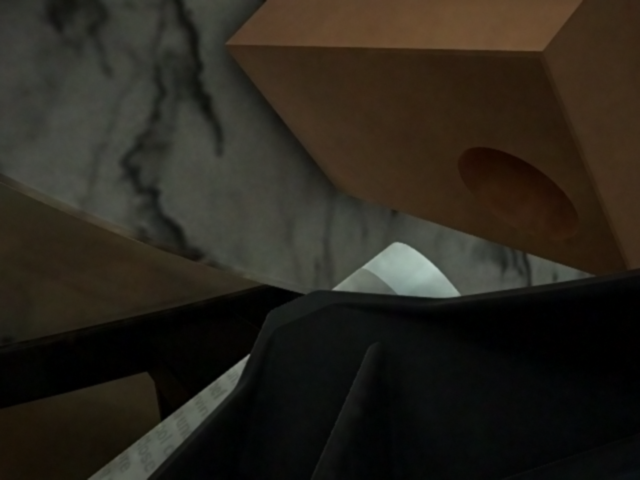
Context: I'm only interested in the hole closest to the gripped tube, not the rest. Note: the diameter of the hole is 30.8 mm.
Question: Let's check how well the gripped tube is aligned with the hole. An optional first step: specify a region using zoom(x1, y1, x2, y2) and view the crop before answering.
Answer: zoom(250, 10, 640, 400)
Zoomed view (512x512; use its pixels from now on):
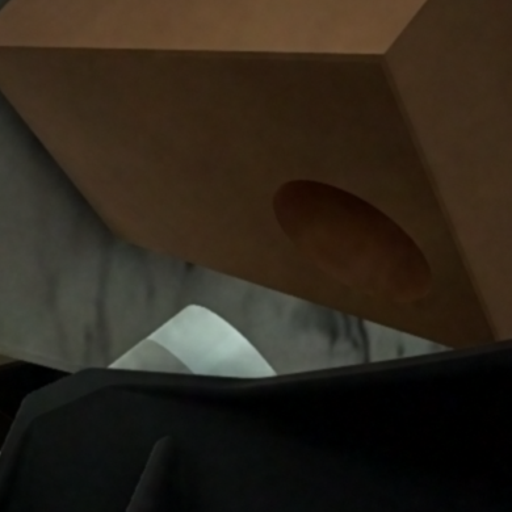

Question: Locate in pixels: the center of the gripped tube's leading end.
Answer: (243, 377)

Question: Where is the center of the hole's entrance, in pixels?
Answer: (348, 243)

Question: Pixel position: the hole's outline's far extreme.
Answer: (325, 272)

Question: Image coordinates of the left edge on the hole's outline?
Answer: (274, 192)

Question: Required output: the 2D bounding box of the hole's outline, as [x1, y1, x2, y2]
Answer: [272, 180, 432, 301]

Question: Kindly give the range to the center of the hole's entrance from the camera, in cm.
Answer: 14.8 cm

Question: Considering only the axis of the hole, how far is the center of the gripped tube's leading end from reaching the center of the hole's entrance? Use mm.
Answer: 32.2 mm

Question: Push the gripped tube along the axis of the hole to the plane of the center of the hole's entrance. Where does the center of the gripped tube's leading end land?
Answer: (357, 225)

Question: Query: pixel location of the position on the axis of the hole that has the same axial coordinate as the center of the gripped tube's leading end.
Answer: (238, 387)

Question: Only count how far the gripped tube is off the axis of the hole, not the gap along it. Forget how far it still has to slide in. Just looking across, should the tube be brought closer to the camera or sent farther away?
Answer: farther away

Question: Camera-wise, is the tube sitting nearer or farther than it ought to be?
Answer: nearer

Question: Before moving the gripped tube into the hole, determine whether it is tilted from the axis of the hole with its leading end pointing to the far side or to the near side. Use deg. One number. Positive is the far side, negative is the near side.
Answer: 2

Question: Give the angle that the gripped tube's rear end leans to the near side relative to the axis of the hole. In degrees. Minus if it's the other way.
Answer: 2

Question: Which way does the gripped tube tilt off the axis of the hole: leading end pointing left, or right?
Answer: Right

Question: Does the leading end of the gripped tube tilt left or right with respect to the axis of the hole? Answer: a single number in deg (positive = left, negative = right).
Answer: -13

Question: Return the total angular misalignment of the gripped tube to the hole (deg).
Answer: 13°
